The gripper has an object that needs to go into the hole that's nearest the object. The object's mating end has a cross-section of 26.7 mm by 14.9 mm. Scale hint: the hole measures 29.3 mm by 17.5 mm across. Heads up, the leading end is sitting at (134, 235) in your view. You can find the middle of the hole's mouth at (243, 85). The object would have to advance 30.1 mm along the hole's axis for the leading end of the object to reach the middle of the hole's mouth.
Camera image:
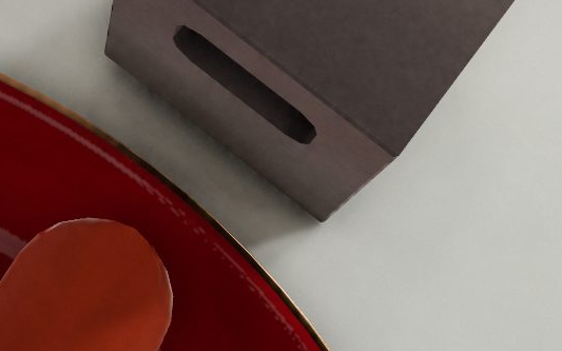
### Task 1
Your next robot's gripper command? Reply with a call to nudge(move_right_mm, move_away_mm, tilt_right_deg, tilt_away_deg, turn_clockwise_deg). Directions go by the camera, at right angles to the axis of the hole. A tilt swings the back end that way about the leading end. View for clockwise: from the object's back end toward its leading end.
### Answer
nudge(-1.4, -4.3, -4, -1, 2)
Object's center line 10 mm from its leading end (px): (99, 287)
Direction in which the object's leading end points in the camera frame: [0.52, -0.79, 0.32]
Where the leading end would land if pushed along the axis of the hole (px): (246, 96)
